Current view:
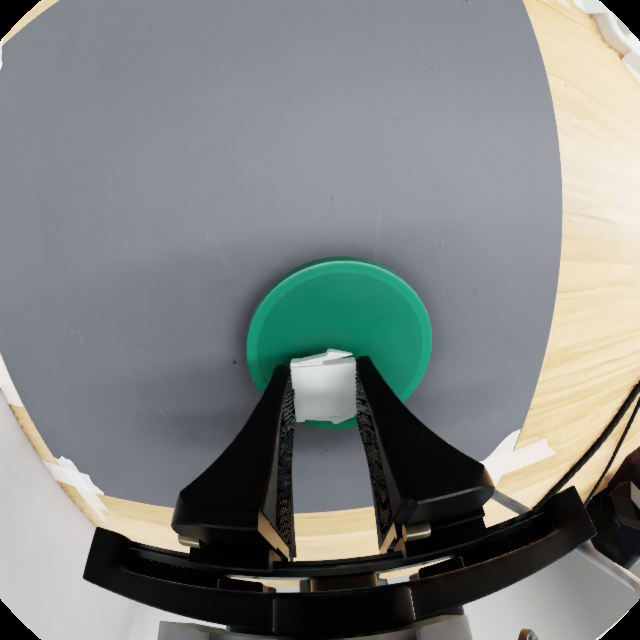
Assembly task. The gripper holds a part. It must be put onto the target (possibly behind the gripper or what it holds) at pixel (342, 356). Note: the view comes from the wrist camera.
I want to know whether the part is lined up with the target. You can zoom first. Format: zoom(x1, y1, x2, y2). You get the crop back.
zoom(80, 140, 460, 520)
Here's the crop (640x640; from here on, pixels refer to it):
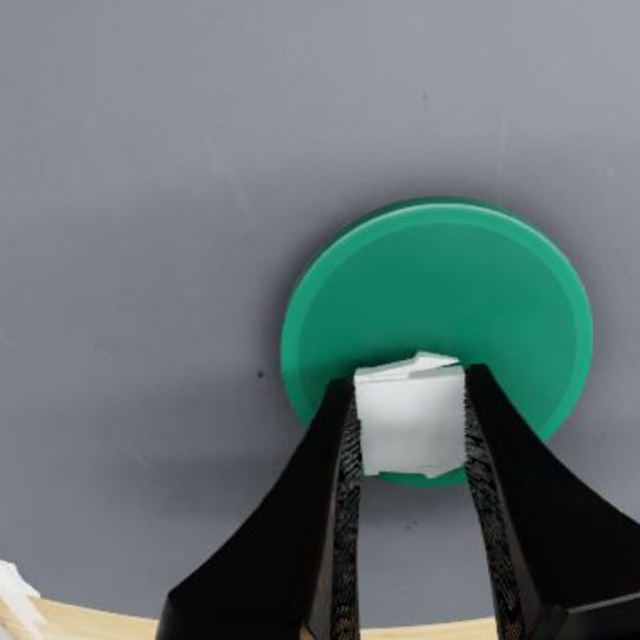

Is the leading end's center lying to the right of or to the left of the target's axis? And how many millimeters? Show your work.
Leading end at [412, 411], target at [441, 365]
Gap along the axis ≈ 10.9 mm
Pushed straight on, it lands at [410, 390]
Its miss has a component of 35.2 px left
Scale that way ≈ 3.73 px/mm
Offset = 35.2 / 3.73 = 9.4 mm
=> 9.4 mm left

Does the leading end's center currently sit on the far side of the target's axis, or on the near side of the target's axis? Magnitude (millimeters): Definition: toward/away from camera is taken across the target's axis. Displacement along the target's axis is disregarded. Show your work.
Leading end at [412, 411], target at [441, 365]
Gap along the axis ≈ 10.9 mm
Pushed straight on, it lands at [410, 390]
Its miss has a component of 18.9 px to the far side
Scale that way ≈ 3.23 px/mm
Offset = 18.9 / 3.23 = 5.9 mm
=> 5.9 mm to the far side

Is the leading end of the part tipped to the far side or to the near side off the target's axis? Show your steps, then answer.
Leading end at [412, 411]
10 mm back along its center line: [414, 425]
If it were straight, that would be at [415, 434]
The difference has a component of 8.6 px to the near side
At about 3.47 px/mm, that's 8.6 / 3.47 = 2.5 mm
Its back end leans asin(2.5 / 10) = 14° that way, so its leading end points to the far side
=> far side
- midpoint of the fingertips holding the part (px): [410, 398]
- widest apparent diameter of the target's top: 318 px
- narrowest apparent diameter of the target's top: 283 px
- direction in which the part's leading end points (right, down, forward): [-0.02, -0.10, 0.99]
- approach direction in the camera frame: [-0.05, -0.35, 0.94]
